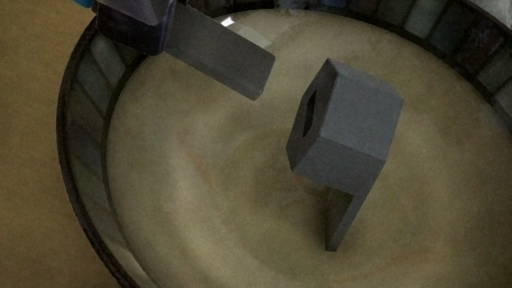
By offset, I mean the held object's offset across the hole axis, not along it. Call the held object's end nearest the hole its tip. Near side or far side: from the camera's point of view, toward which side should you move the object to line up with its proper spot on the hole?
Far side
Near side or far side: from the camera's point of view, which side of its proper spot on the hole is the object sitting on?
Near side
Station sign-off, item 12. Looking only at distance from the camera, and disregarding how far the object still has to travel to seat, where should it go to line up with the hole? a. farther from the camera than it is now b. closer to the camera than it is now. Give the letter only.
a
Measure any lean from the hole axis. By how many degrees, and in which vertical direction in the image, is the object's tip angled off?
8° down
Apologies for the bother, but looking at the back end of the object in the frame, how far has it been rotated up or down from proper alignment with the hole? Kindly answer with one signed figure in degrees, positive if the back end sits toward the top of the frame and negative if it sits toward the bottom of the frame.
+8°
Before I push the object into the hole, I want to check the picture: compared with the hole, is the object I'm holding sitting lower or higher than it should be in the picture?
higher
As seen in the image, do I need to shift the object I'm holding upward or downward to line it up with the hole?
downward
